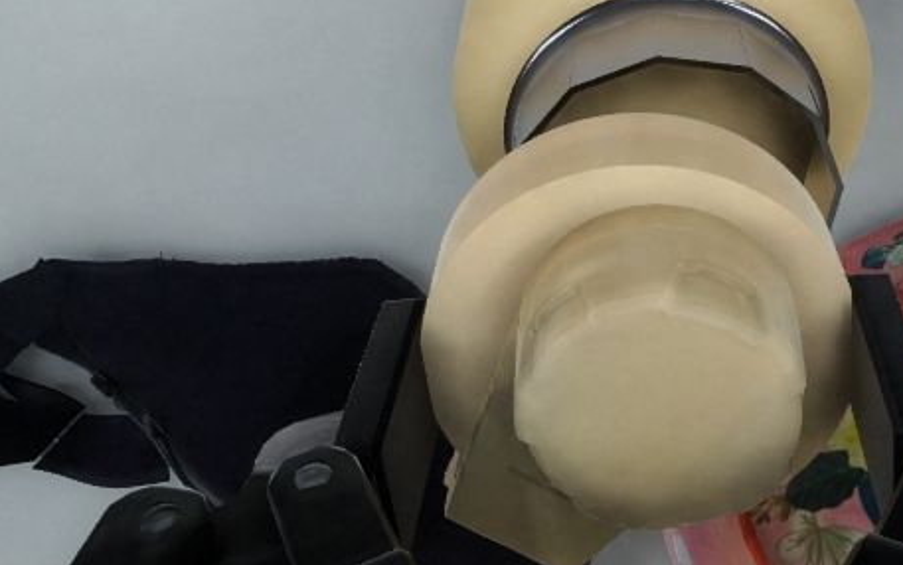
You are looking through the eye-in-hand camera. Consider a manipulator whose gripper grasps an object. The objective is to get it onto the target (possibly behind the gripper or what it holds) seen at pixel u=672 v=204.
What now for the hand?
Tilt the object's back end 6° away from the viewer, pivoting on its leading end. Move the object 8.3 mm to the right and 2.9 mm toward the viewer. Then push it straight on.
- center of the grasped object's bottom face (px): (634, 295)
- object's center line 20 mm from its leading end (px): (638, 364)
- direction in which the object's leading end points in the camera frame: [0.04, -0.42, 0.91]
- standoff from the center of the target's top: 22.1 mm
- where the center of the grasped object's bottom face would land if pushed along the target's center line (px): (629, 221)
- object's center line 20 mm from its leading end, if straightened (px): (639, 375)
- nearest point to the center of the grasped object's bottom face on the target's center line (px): (681, 278)
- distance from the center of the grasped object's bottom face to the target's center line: 8.8 mm
